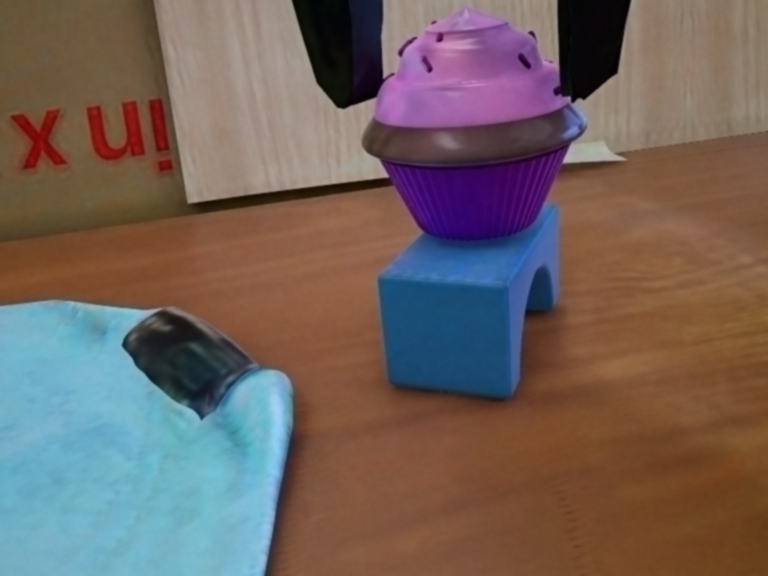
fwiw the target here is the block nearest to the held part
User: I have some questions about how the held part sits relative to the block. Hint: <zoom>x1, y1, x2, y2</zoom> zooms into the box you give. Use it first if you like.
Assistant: <zoom>280, 0, 670, 390</zoom>
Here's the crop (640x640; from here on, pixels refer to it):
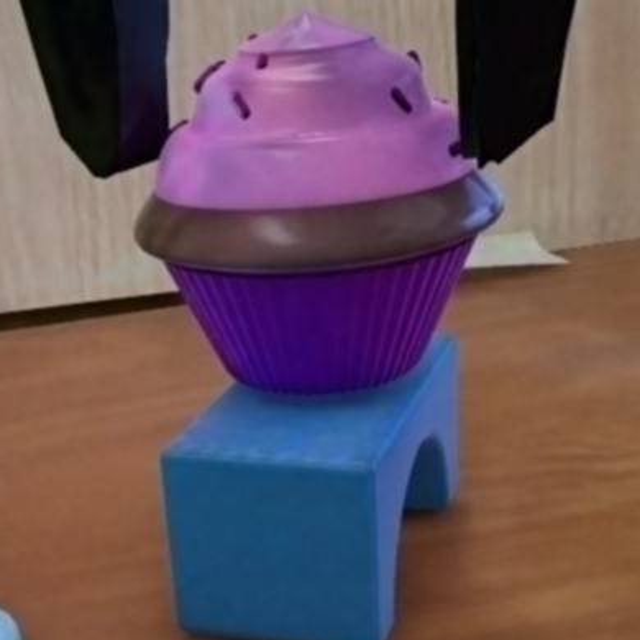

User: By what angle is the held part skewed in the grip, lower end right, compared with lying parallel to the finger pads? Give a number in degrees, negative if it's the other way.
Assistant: 1

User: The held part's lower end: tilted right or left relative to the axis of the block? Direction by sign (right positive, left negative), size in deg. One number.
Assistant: 1

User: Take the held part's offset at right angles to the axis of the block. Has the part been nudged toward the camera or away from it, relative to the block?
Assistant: Away from it
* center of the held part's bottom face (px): [323, 365]
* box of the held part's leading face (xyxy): [226, 335, 423, 400]
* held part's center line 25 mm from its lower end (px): [314, 205]
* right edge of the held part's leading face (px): [423, 359]
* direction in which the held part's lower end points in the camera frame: [0.10, 0.91, 0.39]
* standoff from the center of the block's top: 1.9 mm
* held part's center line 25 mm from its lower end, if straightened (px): [316, 204]
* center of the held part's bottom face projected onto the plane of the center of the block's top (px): [324, 377]
